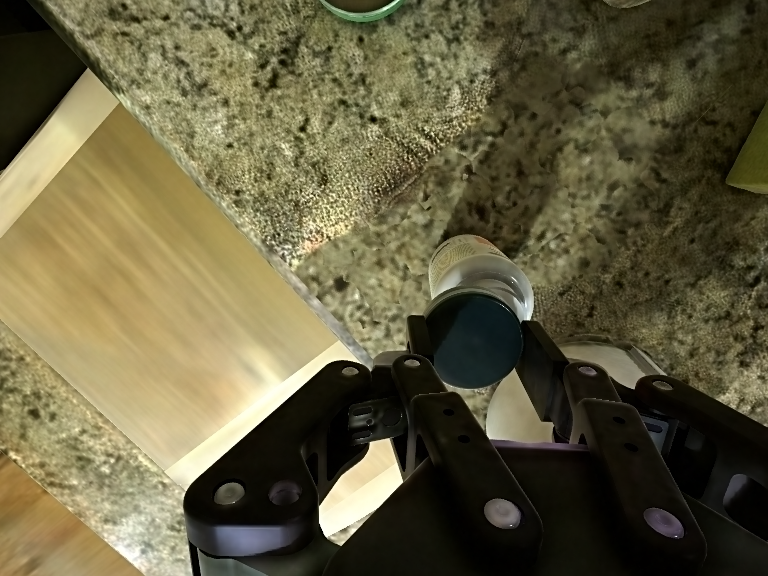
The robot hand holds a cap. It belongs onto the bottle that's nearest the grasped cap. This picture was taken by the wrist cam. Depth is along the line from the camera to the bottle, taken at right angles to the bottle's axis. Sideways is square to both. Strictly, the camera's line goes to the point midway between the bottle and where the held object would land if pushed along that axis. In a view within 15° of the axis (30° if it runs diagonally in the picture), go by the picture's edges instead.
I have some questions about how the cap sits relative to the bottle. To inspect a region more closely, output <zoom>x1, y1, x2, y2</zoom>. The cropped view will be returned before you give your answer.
<zoom>360, 200, 600, 440</zoom>
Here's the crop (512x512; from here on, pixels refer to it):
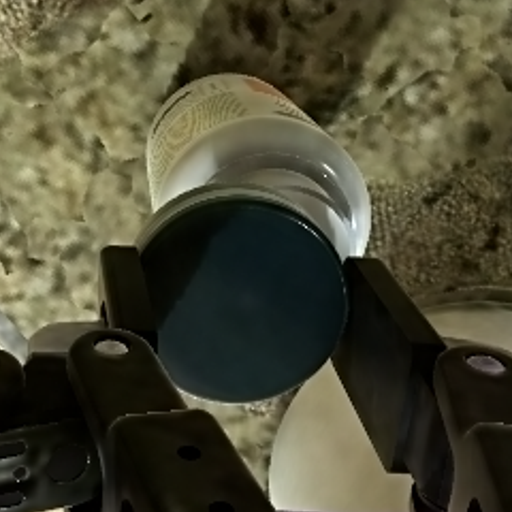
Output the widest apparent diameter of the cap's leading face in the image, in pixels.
210
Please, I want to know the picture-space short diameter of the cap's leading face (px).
192
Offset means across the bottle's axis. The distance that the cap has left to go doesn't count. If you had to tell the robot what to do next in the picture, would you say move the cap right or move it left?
I'd say move it right.
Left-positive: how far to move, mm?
-11.6 mm
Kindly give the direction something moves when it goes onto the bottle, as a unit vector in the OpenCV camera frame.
[0.07, -0.26, 0.96]
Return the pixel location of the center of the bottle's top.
(280, 256)
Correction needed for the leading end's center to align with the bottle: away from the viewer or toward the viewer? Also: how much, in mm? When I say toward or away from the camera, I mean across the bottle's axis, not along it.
6.7 mm away
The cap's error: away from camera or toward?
Toward the camera.
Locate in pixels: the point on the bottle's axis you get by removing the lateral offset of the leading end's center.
(297, 288)
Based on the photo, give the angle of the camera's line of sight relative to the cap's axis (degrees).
23
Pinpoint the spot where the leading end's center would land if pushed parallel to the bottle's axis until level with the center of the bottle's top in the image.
(217, 249)
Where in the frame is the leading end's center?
(227, 280)
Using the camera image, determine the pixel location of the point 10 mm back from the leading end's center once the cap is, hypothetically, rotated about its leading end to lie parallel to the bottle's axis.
(234, 300)
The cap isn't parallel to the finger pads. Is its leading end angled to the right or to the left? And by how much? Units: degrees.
2 degrees right
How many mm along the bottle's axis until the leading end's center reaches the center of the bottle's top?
18.4 mm
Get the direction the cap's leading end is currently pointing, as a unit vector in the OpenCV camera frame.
[0.05, -0.27, 0.96]
